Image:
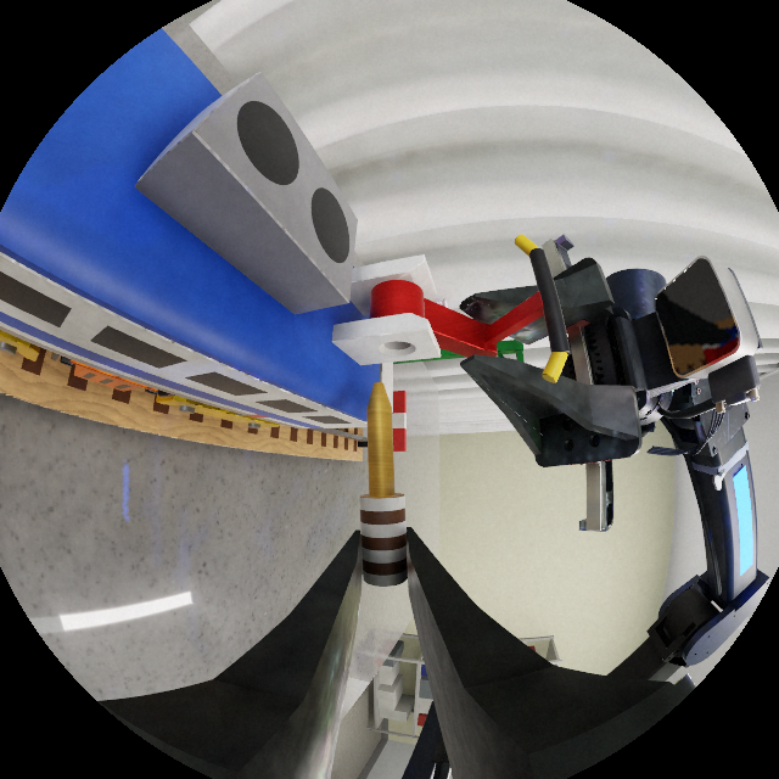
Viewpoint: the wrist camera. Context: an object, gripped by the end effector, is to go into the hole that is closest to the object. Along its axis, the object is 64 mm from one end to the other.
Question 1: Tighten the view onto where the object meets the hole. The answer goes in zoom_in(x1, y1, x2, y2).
zoom_in(270, 300, 480, 510)
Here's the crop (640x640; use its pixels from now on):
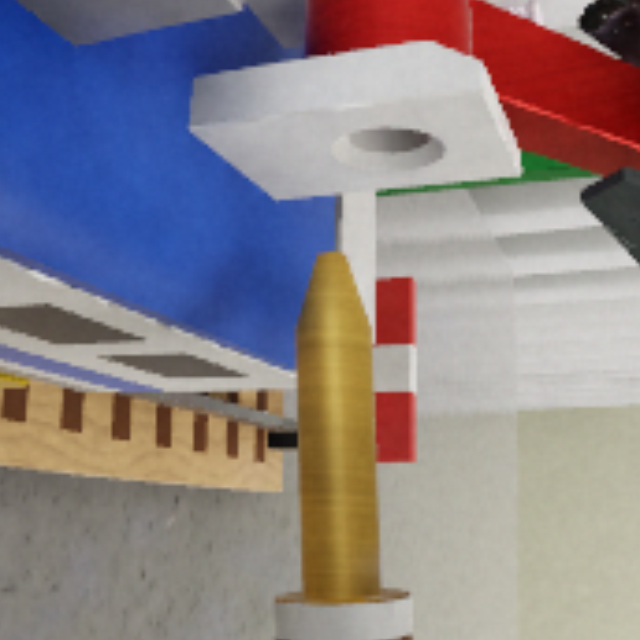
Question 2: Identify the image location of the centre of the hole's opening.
(389, 149)
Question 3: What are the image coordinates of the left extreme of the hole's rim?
(339, 147)
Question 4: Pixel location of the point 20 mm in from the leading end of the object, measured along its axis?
(336, 444)
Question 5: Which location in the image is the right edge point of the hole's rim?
(439, 151)
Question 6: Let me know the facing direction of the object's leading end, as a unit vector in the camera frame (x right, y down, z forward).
[-0.04, -0.97, 0.25]
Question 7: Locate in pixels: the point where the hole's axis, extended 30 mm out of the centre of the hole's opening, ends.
(381, 446)
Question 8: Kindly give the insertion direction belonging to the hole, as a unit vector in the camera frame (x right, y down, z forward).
[0.03, -0.97, 0.25]
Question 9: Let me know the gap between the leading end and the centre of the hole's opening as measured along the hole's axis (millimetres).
9
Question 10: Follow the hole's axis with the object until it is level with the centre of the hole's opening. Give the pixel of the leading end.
(335, 172)
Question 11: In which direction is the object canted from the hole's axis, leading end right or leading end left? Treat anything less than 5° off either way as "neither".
neither
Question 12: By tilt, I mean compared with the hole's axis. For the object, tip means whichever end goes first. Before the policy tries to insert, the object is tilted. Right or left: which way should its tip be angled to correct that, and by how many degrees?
Right, 4 degrees
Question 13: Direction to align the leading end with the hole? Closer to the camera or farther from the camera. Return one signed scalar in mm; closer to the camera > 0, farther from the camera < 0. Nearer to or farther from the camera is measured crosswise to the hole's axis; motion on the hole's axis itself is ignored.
7
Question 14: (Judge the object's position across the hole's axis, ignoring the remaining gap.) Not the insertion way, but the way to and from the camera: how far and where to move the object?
7 mm closer to the camera
